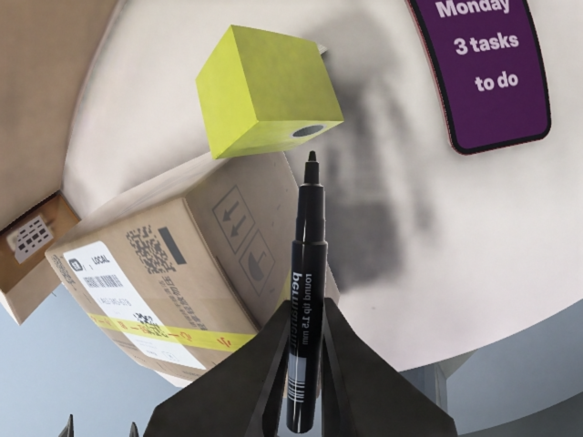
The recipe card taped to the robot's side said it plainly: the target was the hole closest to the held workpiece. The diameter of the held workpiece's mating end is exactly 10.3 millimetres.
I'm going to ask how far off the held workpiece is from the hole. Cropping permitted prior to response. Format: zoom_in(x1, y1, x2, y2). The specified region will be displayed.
zoom_in(250, 110, 420, 280)
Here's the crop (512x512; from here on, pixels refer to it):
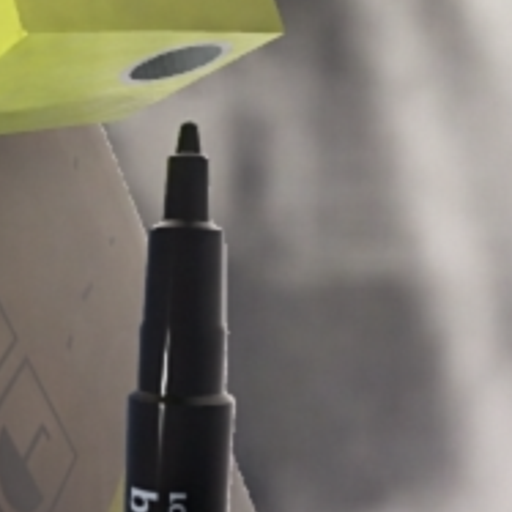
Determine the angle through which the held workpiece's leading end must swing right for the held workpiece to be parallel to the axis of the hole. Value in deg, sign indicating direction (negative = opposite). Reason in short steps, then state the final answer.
Leading end at [189, 118]
50 mm back along its center line: [176, 493]
If it were straight, that would be at [289, 479]
The difference has a component of 111.6 px left
At about 7.43 px/mm, that's 111.6 / 7.43 = 15.0 mm
Its rear end leans asin(15.0 / 50) = 17° that way, so its leading end points right
Answer: -17
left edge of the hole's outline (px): [129, 77]
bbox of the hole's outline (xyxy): [129, 44, 222, 80]
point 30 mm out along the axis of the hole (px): [241, 287]
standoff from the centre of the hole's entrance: 6.7 mm
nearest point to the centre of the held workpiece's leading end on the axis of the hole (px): [190, 111]
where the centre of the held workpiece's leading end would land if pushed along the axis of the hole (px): [175, 71]
